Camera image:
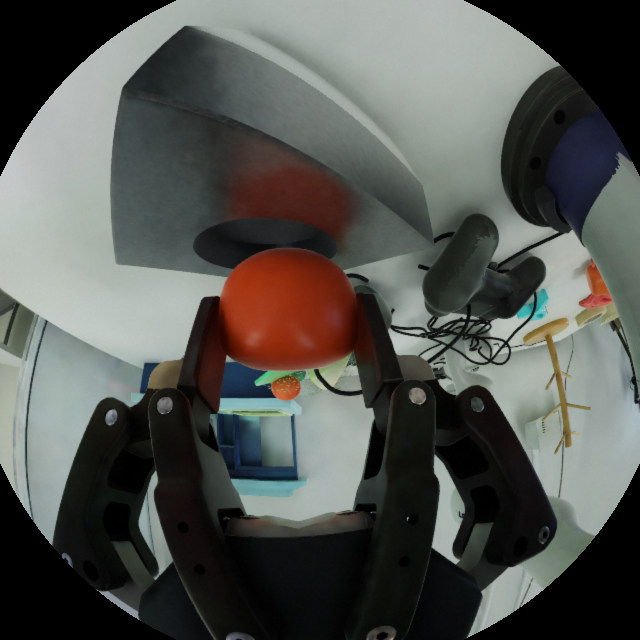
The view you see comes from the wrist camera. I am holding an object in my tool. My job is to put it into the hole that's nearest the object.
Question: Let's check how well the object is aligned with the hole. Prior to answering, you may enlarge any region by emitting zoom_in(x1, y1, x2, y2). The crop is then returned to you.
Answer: zoom_in(120, 130, 470, 480)
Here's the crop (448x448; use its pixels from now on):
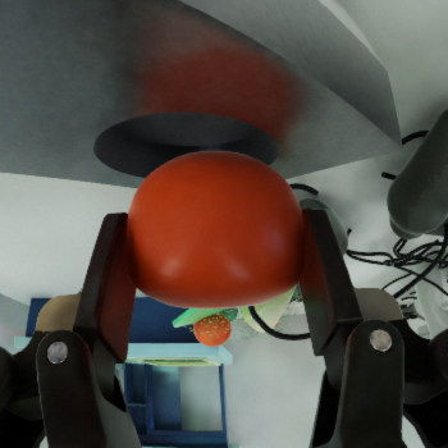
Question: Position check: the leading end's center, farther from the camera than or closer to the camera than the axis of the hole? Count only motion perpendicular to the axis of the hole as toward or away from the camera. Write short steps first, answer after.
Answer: Leading end at (214, 166), hole at (186, 156)
Gap along the axis ≈ 0.7 mm
Pushed straight in, it lands at (214, 164)
Its miss has a component of 8.5 px farther from the camera
Scale that way ≈ 1.08 px/mm
Offset = 8.5 / 1.08 = 7.9 mm
=> Farther
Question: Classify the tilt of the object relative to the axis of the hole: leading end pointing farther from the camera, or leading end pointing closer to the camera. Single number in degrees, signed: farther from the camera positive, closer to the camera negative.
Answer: -1
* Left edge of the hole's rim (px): (97, 158)
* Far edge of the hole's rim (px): (188, 181)
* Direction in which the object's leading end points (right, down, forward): [-0.03, -1.00, 0.07]
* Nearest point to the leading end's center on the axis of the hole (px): (186, 158)
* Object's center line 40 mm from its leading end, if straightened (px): (215, 290)
